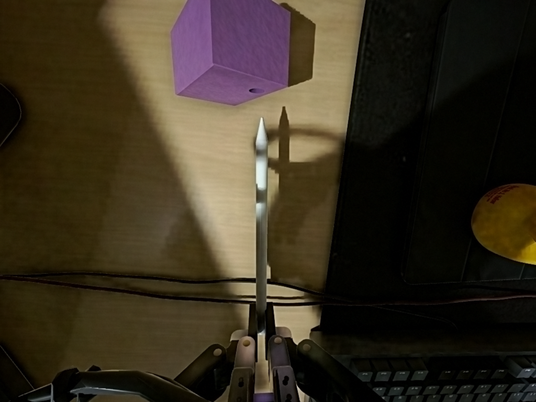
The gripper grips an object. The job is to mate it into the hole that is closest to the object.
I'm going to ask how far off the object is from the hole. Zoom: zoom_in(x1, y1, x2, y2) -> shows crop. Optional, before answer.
zoom_in(210, 80, 320, 190)
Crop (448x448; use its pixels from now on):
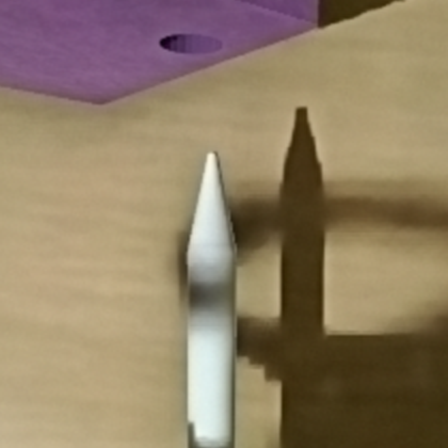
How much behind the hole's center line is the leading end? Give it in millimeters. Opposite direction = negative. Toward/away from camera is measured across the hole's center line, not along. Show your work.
Leading end at [212, 151], hole at [191, 44]
Gap along the axis ≈ 15.6 mm
Pushed straight in, it lands at [213, 55]
Its miss has a component of 9.8 px away from the viewer
Scale that way ≈ 1.8 px/mm
Offset = 9.8 / 1.8 = 5.4 mm
So: 5.4
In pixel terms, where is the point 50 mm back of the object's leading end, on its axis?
[211, 433]
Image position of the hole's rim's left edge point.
[159, 43]
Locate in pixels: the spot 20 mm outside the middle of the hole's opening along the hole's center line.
[190, 172]
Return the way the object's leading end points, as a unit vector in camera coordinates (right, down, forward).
[0.01, -0.99, -0.17]
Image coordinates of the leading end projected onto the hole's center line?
[190, 145]
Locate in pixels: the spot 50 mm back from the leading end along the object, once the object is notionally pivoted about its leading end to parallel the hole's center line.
[209, 431]
